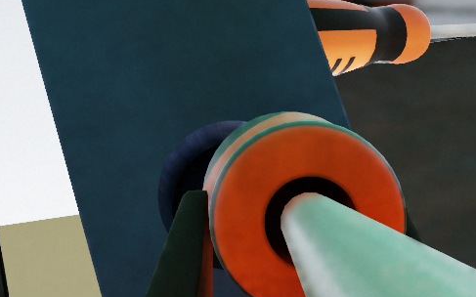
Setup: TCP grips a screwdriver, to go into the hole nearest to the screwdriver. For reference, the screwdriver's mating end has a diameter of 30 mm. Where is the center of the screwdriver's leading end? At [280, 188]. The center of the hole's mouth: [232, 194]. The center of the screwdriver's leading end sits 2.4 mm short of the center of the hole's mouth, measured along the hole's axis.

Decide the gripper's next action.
Swing the screwdriver's rear end 9 degrees up in the image, pivoting on its leading end. Move the screwdriver 11.4 mm left. Then push it straight in.
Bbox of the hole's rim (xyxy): [158, 121, 307, 269]
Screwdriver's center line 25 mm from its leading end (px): [283, 192]
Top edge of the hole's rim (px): [231, 120]
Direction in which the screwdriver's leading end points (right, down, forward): [0.07, 0.03, 1.00]
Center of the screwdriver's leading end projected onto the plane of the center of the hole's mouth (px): [280, 189]
